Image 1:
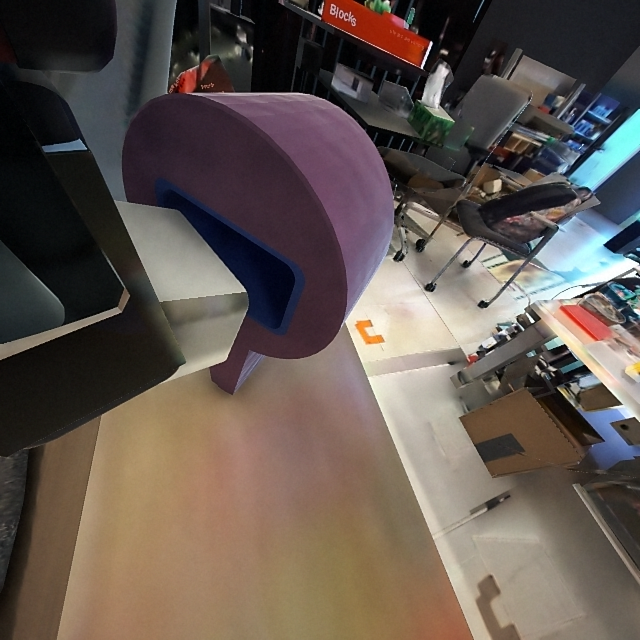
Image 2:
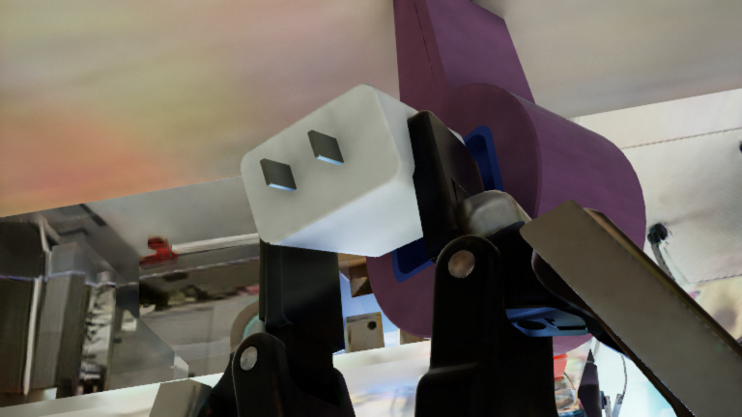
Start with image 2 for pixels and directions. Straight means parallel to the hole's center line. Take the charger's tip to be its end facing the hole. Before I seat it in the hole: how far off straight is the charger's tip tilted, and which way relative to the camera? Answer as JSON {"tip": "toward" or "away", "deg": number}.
{"tip": "away", "deg": 27}
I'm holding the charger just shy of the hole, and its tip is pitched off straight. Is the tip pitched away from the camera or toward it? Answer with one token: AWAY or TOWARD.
AWAY
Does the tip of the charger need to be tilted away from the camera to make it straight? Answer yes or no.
no
